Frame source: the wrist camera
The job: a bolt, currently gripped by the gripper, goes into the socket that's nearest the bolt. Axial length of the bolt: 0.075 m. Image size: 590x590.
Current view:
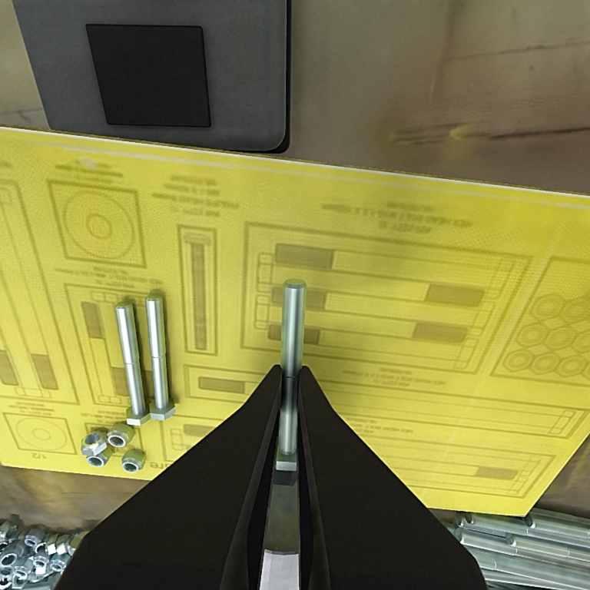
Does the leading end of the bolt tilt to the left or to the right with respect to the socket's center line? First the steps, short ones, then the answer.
Leading end at [287, 457]
50 mm back along its center line: [291, 351]
If it were straight, that would be at [299, 358]
The difference has a component of 8.7 px to the left
At about 2.96 px/mm, that's 8.7 / 2.96 = 2.9 mm
Its back end leans asin(2.9 / 50) = 3° that way, so its leading end points to the right
So: right

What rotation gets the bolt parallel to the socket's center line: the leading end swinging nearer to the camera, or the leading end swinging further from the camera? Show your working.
Leading end at [287, 457]
50 mm back along its center line: [291, 351]
If it were straight, that would be at [299, 358]
The difference has a component of 7.3 px further from the camera
At about 1.83 px/mm, that's 7.3 / 1.83 = 4.0 mm
Its back end leans asin(4.0 / 50) = 5° that way, so its leading end points nearer to the camera
So: further

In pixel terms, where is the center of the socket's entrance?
[284, 468]

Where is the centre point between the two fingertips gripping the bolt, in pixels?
[290, 378]

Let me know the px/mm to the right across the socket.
2.4

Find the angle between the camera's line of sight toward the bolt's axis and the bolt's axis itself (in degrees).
40°

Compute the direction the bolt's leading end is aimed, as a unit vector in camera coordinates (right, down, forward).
[-0.04, 0.93, 0.37]

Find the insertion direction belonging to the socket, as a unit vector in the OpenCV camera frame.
[-0.09, 0.89, 0.44]

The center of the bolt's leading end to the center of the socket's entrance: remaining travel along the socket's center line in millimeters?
6.6 mm

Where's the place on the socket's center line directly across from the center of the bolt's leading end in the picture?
[285, 457]

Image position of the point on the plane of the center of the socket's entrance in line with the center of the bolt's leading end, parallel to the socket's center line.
[285, 467]
